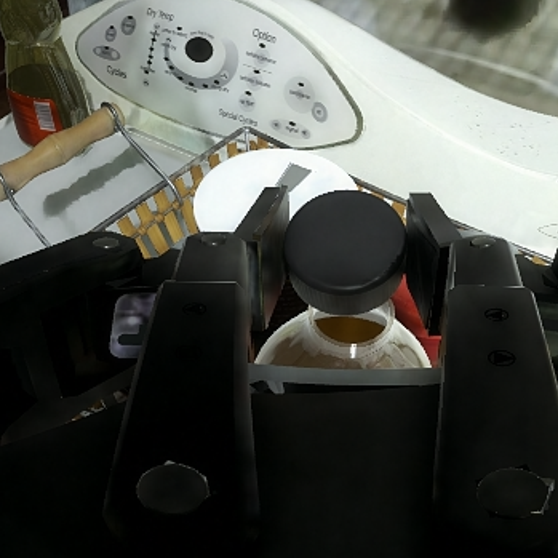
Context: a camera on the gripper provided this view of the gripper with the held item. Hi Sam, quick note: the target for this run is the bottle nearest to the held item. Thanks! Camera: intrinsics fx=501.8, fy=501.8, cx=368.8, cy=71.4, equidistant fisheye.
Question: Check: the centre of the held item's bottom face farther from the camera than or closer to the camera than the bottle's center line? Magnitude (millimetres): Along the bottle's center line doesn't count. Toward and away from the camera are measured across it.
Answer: closer, 5 mm

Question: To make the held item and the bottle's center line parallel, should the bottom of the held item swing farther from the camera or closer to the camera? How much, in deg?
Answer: closer, 12°

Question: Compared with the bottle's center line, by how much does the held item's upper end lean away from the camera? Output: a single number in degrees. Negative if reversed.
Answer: -12

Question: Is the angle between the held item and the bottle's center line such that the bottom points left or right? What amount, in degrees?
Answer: right, 3°

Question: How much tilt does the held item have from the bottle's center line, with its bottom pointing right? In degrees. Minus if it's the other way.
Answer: 3
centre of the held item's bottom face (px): [346, 263]
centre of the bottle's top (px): [351, 310]
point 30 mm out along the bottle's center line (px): [360, 246]
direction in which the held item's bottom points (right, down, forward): [-0.03, 0.77, 0.64]
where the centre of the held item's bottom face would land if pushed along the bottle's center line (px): [340, 321]
